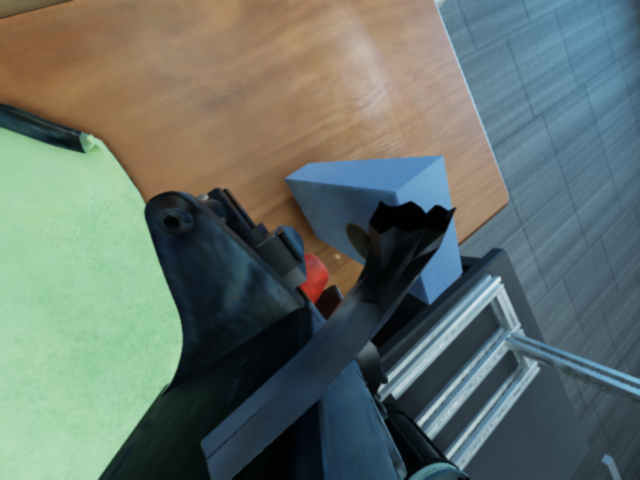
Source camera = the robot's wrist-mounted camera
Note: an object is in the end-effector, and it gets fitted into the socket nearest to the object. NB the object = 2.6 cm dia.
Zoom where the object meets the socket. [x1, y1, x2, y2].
[300, 160, 430, 290]
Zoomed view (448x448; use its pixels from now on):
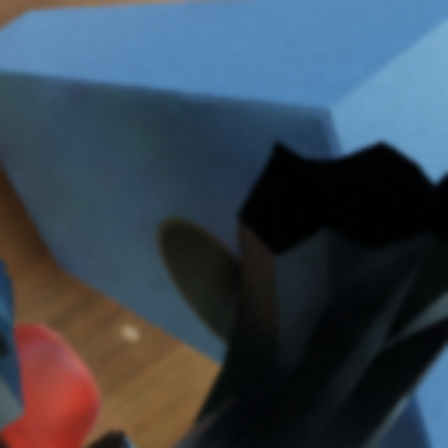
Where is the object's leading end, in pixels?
(74, 358)
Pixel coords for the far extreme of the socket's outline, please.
(196, 311)
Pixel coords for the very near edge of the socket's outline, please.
(249, 275)
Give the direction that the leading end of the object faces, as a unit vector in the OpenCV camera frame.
[0.77, -0.59, 0.24]
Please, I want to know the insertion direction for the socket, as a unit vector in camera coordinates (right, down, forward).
[0.78, -0.58, 0.23]
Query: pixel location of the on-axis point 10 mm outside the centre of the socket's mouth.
(173, 332)
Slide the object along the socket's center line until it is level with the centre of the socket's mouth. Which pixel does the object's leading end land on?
(206, 255)
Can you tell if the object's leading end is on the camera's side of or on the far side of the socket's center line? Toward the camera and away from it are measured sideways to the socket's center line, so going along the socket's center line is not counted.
Camera's side
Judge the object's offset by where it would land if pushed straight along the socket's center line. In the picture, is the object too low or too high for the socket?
It's too high in the picture.
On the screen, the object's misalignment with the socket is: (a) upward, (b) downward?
(a) upward
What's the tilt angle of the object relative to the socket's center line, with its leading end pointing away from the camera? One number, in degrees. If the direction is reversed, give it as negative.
+1
